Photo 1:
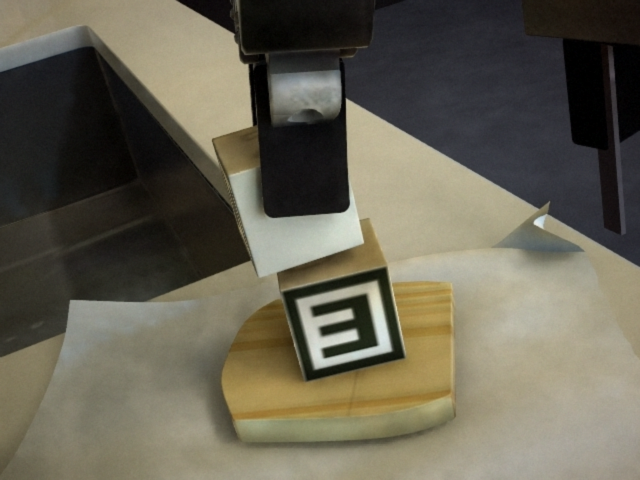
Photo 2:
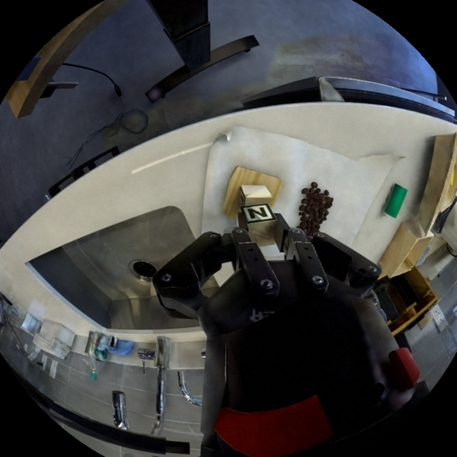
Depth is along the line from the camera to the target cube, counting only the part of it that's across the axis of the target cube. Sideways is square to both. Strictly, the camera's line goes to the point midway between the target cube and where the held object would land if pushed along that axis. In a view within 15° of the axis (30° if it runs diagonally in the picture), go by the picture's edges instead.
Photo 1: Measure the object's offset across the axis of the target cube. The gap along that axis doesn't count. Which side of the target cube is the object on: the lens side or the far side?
the far side
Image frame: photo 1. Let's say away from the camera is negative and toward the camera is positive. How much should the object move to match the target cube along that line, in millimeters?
+3.8 mm
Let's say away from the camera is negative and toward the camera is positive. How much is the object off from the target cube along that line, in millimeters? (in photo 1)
-3.8 mm
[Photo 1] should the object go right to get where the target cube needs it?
yes
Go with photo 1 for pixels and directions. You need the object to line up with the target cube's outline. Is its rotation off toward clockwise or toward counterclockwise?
It's off toward counterclockwise.
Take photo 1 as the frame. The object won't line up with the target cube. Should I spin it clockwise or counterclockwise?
Spin it 8.1° clockwise.
